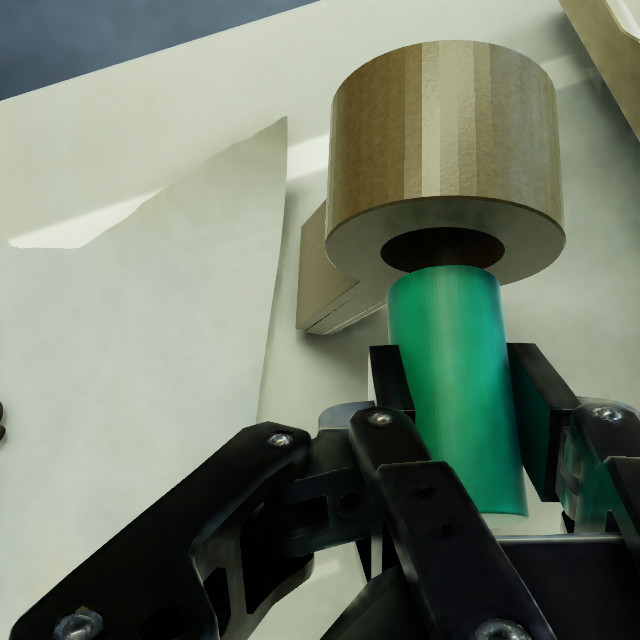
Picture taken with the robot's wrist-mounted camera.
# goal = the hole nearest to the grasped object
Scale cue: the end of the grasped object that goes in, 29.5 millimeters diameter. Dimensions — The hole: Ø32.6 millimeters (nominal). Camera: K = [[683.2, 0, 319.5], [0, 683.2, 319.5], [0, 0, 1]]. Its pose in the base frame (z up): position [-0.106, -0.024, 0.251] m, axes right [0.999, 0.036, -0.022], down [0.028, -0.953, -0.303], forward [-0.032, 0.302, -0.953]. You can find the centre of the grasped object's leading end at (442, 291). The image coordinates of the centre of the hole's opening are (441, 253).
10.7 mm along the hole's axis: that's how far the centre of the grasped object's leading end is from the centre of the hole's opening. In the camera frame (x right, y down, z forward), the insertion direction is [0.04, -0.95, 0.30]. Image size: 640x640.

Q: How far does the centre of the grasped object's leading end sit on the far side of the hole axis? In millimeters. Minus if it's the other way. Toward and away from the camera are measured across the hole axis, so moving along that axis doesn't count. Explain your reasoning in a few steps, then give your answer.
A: Leading end at (442, 291), hole at (441, 253)
Gap along the axis ≈ 10.7 mm
Pushed straight in, it lands at (441, 253)
Its miss has a component of 0.0 px towards the camera
Scale that way ≈ 1.49 px/mm
Offset = 0.0 / 1.49 = 0.0 mm
So: 0.0

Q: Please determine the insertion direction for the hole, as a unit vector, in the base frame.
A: [0.01, 1.00, 0.00]

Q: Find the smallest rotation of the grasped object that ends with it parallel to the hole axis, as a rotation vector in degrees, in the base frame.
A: [7, 0, -4]

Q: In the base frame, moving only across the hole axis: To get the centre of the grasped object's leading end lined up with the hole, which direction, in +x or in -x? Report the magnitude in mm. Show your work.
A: Move right ≈ 0.0 mm, along [0.99, -0.01, 0.15]
Move away from the camera ≈ 0.0 mm, along [0.15, 0.00, -0.99]
x: 0.0 × 0.99 + 0.0 × 0.15 = 0.0 mm
So: 0.0 mm

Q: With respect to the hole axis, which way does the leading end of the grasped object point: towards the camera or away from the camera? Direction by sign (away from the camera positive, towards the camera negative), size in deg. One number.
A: 6

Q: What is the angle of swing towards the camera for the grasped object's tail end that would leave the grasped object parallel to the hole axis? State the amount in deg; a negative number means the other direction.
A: -6

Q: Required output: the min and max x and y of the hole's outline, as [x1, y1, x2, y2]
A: [380, 227, 504, 275]

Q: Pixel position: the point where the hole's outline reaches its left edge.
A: (380, 255)

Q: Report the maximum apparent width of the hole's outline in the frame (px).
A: 124

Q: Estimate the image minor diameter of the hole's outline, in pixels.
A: 49

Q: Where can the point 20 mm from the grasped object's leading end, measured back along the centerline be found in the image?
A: (449, 362)

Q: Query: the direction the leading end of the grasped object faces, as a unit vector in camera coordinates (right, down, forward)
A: [-0.02, -0.91, 0.41]

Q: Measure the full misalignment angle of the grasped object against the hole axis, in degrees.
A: 8
